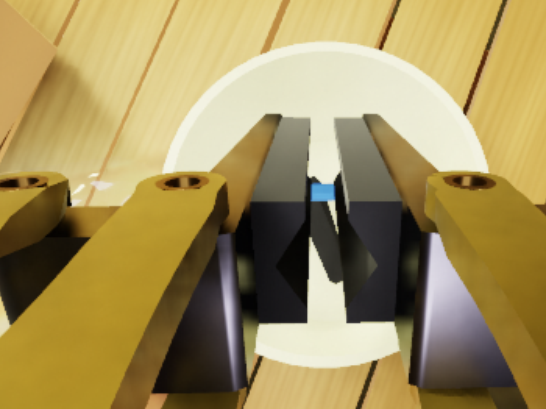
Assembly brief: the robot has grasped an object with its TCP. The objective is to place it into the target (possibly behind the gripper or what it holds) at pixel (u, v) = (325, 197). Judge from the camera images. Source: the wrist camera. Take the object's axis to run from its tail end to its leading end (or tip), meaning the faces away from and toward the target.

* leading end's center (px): (322, 194)
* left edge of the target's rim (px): (169, 197)
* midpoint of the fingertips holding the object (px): (322, 156)
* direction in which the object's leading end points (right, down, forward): [-0.04, 0.13, 0.99]
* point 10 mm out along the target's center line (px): (324, 189)
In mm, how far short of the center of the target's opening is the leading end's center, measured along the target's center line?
Can't tell exactly when looking along the axis: about 0 to 13 mm. A look from the side would settle it.
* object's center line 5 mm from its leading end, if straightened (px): (322, 189)
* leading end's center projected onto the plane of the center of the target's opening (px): (323, 196)
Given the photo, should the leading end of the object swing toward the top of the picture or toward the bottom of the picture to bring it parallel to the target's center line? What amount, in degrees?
0.0°
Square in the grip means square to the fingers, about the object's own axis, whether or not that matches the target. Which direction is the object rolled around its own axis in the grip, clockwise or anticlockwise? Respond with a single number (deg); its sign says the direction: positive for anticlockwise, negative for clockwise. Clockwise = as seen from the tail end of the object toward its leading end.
0.6
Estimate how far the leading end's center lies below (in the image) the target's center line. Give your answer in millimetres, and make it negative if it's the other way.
-0.4
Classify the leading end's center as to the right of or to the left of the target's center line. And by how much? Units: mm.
0.6 mm left
